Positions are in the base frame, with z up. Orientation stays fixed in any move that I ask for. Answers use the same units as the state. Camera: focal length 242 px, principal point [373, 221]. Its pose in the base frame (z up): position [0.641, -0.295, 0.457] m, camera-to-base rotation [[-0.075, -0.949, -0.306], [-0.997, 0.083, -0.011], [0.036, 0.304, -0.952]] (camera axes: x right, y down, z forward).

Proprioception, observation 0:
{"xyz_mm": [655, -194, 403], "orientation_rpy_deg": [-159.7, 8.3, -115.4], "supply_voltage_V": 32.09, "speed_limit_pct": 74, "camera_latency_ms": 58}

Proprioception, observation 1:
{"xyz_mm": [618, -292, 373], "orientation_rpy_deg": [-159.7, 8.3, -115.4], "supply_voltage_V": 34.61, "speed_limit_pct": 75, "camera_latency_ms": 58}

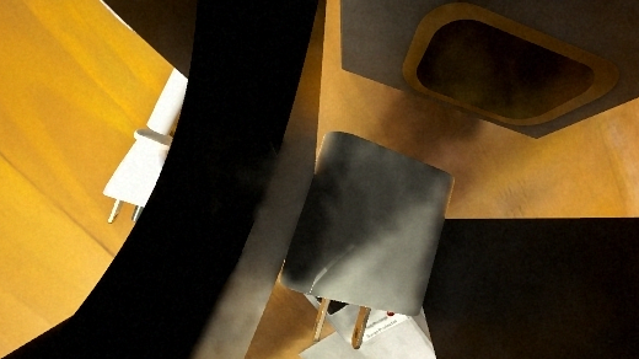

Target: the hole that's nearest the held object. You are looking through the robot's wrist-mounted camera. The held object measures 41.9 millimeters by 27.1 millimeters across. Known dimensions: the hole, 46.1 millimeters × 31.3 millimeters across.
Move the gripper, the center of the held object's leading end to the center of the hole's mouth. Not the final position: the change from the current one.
[22, -35, -2]

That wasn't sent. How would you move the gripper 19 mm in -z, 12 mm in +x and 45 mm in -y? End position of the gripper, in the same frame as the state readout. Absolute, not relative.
[630, -337, 354]

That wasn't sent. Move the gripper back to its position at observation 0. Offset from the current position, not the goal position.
[37, 98, 30]
